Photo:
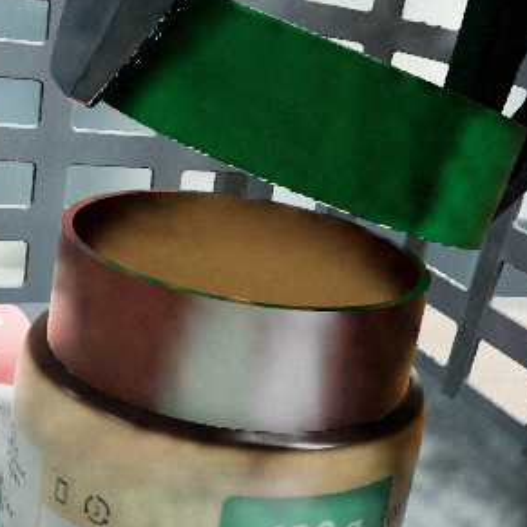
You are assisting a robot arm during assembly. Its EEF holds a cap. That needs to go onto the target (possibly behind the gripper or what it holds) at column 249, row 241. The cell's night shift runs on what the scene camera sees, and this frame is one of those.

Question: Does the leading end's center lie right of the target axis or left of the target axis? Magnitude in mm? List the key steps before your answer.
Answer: Leading end at (288, 167), target at (249, 241)
Gap along the axis ≈ 11.8 mm
Pushed straight on, it lands at (276, 235)
Its miss has a component of 25.7 px right
Scale that way ≈ 6.16 px/mm
Offset = 25.7 / 6.16 = 4.2 mm
Answer: 4.2 mm right

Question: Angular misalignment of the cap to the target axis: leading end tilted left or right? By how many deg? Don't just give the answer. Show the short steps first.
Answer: Leading end at (288, 167)
20 mm back along its center line: (335, 52)
If it were straight, that would be at (310, 45)
The difference has a component of 26.5 px right
At about 6.28 px/mm, that's 26.5 / 6.28 = 4.2 mm
Its rear end leans asin(4.2 / 20) = 12° that way, so its leading end points left
Answer: 12° left

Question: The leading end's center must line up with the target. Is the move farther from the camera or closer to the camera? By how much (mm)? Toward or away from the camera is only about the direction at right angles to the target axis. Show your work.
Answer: Leading end at (288, 167), target at (249, 241)
Gap along the axis ≈ 11.8 mm
Pushed straight on, it lands at (276, 235)
Its miss has a component of 10.6 px farther from the camera
Scale that way ≈ 1.71 px/mm
Offset = 10.6 / 1.71 = 6.2 mm
Answer: 6.2 mm closer

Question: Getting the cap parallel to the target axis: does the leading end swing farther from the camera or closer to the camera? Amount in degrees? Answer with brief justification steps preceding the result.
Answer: If it were straight, the cap would be seen about 78° from end-on
It's seen about 85° from end-on
Its rear end leans 85 - 78 = 7° farther from the camera, so its leading end points closer to the camera
Answer: 7° farther
